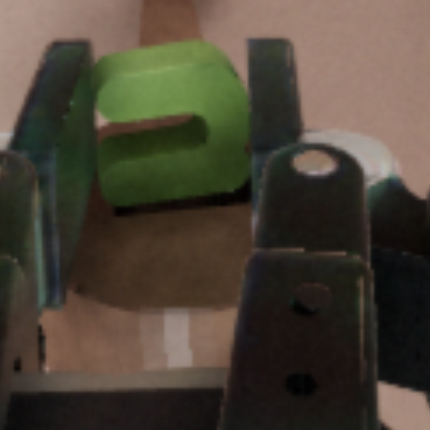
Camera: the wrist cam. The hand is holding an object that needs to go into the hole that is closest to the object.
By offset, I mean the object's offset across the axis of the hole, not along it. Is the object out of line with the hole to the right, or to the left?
left
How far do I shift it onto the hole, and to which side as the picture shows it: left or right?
1.6 mm to the right
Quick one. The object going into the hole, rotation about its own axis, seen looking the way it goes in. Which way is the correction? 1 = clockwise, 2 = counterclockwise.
1
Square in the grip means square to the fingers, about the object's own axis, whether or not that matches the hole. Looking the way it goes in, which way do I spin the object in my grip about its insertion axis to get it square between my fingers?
Clockwise
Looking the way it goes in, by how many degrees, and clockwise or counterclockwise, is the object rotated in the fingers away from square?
It's rotated 12.7° counterclockwise away from square.
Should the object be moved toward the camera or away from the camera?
away from the camera
